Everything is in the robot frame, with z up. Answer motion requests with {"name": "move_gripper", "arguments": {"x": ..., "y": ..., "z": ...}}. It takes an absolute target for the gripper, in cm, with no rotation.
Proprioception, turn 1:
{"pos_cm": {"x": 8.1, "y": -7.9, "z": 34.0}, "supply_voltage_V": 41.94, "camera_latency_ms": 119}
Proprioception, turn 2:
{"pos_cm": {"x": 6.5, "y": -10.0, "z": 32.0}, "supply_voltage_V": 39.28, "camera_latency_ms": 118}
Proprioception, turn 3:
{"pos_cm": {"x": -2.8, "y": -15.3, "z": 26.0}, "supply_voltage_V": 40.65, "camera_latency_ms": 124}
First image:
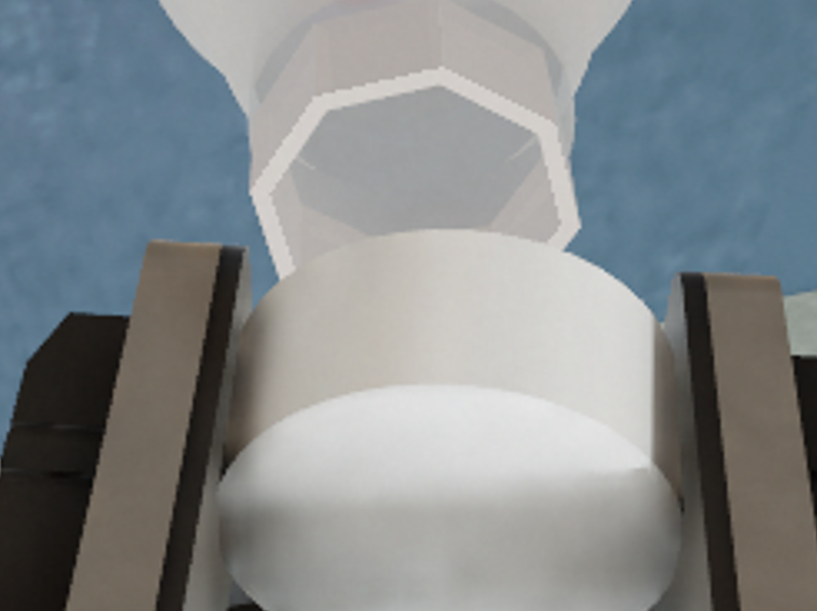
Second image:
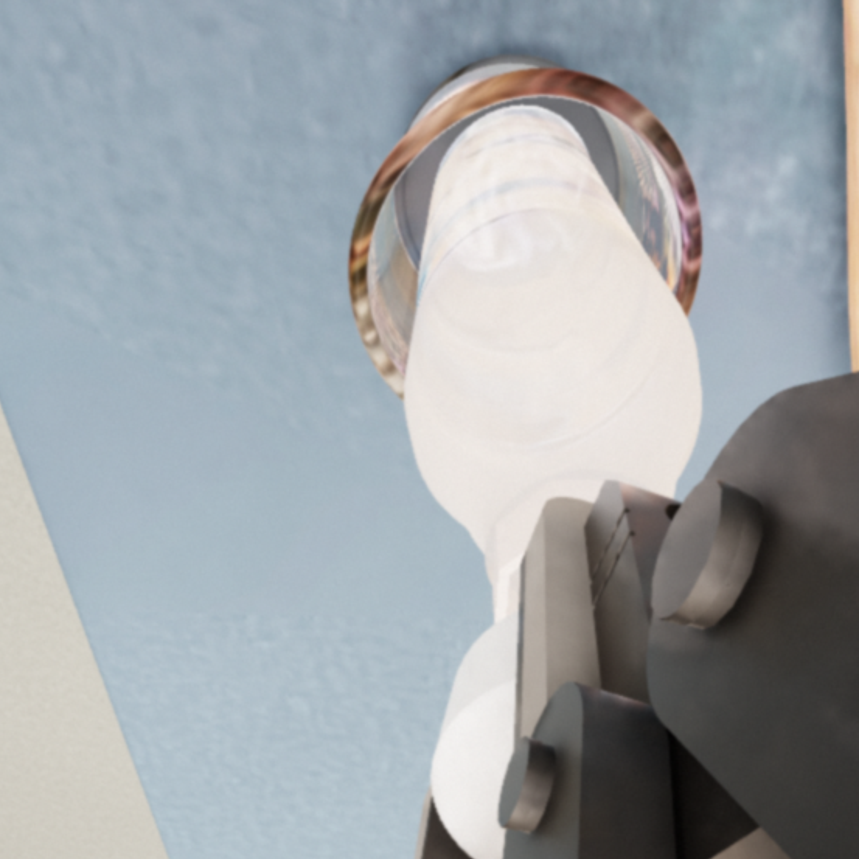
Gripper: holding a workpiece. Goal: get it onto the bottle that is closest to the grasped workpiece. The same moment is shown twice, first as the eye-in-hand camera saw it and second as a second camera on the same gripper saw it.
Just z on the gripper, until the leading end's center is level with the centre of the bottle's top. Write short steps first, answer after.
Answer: Now at {"x": -2.8, "y": -15.3, "z": 26.0}
Move by {"x": 0.0, "y": 0.0, "z": -1.9}
x: -2.8 + 0.0 = -2.8
y: -15.3 + 0.0 = -15.3
z: 26.0 - 1.9 = 24.1
Answer: {"name": "move_gripper", "arguments": {"x": -2.8, "y": -15.3, "z": 24.1}}
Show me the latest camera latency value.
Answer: 124 ms
